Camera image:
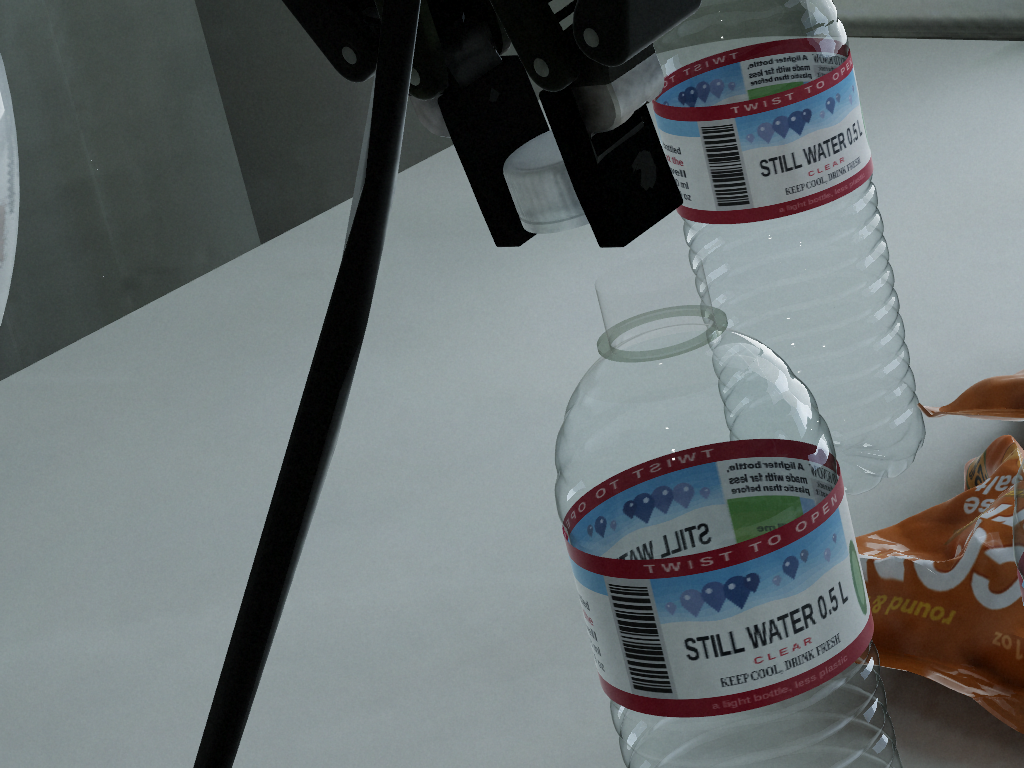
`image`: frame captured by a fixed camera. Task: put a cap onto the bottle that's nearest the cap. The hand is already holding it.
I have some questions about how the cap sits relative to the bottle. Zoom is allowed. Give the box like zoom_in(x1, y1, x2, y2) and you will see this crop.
zoom_in(490, 90, 840, 440)
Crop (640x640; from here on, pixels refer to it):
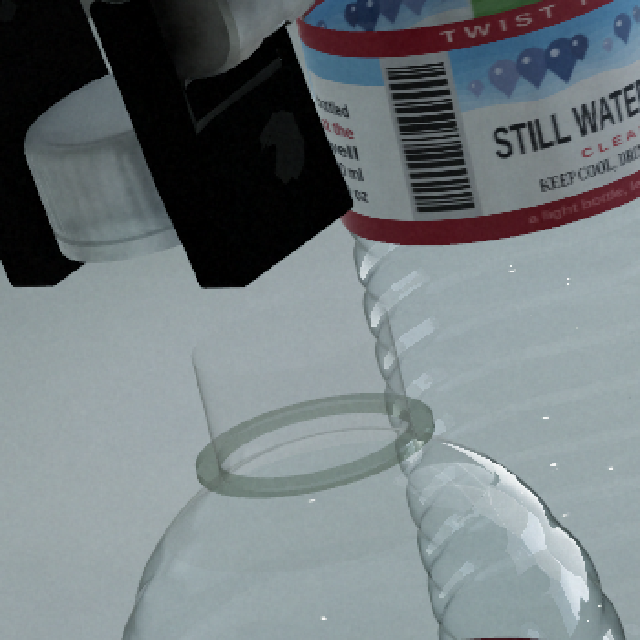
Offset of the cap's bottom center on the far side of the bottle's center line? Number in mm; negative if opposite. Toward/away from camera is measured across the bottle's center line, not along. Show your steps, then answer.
Bottom at (169, 207), bottle at (313, 438)
Gap along the axis ≈ 34.3 mm
Pushed straight on, it lands at (232, 470)
Its miss has a component of 13.2 px toward the camera
Scale that way ≈ 2.77 px/mm
Offset = 13.2 / 2.77 = 4.8 mm
=> -4.8
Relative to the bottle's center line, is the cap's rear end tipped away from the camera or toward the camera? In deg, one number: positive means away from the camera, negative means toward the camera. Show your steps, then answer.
If it were straight, the cap would be seen about 73° from end-on
It's seen about 71° from end-on
Its rear end leans 73 - 71 = 2° toward the camera, so its bottom points away from the camera
=> -2
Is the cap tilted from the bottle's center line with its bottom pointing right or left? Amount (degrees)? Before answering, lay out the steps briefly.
Bottom at (169, 207)
10 mm back along its center line: (141, 132)
If it were straight, that would be at (151, 128)
The difference has a component of 10.5 px left
At about 8.43 px/mm, that's 10.5 / 8.43 = 1.2 mm
Its rear end leans asin(1.2 / 10) = 7° that way, so its bottom points right
=> right, 7 degrees
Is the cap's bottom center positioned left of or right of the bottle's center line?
left
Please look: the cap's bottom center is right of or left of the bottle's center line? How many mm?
left, 10.5 mm
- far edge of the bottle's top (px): (303, 399)
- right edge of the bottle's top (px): (432, 410)
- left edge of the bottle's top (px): (193, 466)
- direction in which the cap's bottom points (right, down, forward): [0.35, 0.87, 0.36]
